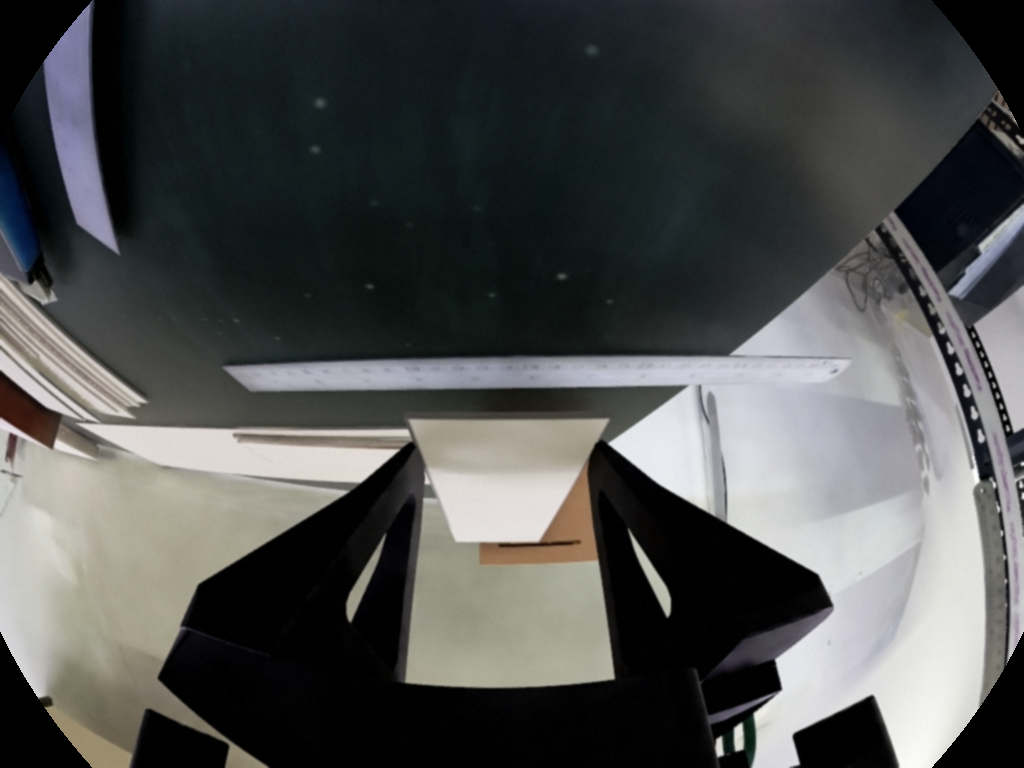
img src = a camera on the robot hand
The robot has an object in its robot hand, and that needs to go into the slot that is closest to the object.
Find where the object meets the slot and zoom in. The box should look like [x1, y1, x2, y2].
[330, 370, 630, 670]
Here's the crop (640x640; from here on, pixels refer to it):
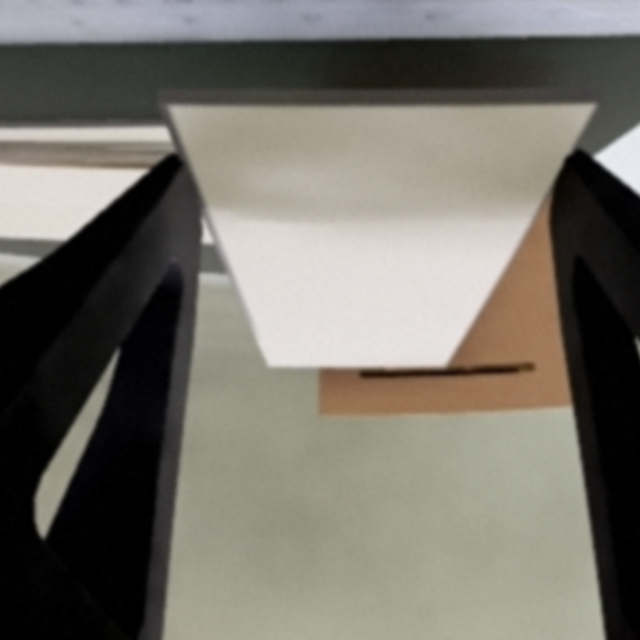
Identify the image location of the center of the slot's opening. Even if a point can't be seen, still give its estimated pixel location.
[448, 370]
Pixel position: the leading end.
[357, 364]
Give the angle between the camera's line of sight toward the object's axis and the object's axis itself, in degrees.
11°
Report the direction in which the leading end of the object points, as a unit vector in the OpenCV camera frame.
[-0.05, 0.55, 0.83]
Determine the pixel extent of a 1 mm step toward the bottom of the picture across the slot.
3.3
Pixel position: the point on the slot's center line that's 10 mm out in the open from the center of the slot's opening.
[451, 369]
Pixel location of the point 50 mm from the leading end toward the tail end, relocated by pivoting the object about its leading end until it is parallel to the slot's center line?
[357, 352]
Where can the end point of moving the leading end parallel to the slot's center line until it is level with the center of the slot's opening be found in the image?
[357, 365]
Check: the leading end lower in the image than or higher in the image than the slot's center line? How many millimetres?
Higher, 1.7 mm
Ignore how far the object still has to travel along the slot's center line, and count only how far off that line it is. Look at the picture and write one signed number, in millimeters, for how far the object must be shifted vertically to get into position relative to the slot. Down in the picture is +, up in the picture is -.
+1.7 mm
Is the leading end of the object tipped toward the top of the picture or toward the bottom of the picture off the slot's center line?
Down
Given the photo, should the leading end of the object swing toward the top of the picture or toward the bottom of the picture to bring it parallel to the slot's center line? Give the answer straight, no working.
Up
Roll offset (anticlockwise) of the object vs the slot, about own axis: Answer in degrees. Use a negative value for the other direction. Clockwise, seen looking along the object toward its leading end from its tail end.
0
